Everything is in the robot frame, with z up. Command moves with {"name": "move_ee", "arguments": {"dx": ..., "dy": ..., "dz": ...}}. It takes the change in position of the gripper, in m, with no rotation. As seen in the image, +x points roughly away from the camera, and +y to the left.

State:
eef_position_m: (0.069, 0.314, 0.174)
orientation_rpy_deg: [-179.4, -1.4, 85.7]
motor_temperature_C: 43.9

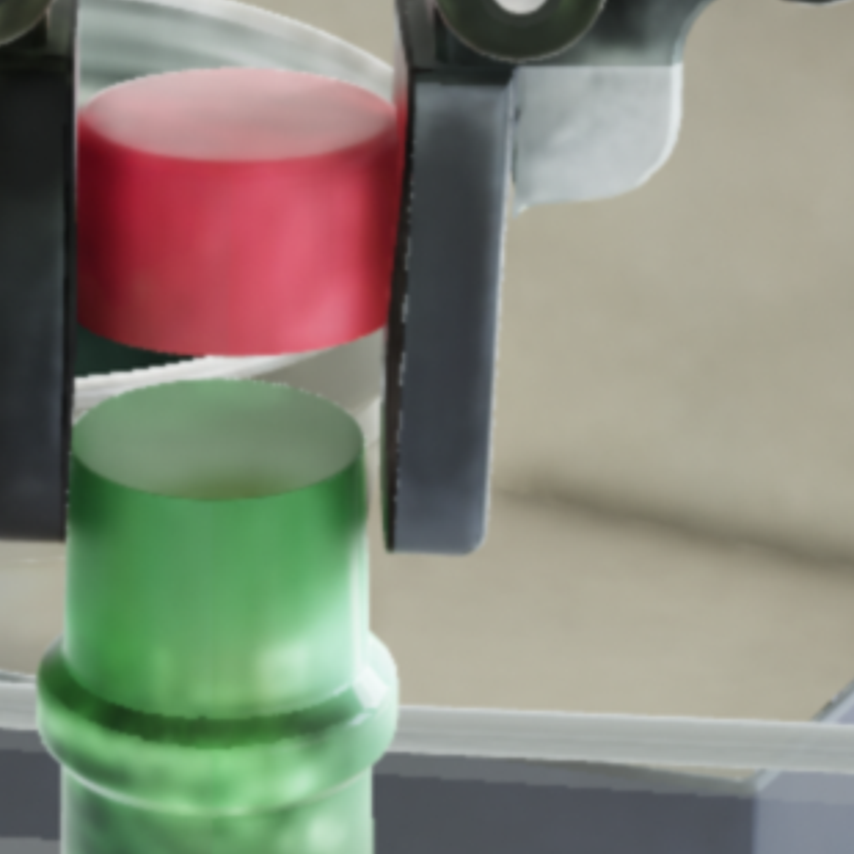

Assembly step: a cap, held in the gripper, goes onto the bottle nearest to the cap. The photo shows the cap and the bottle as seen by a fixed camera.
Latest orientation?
[-179.4, -1.4, 85.7]
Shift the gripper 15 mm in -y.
{"name": "move_ee", "arguments": {"dx": 0.000, "dy": -0.015, "dz": 0.000}}
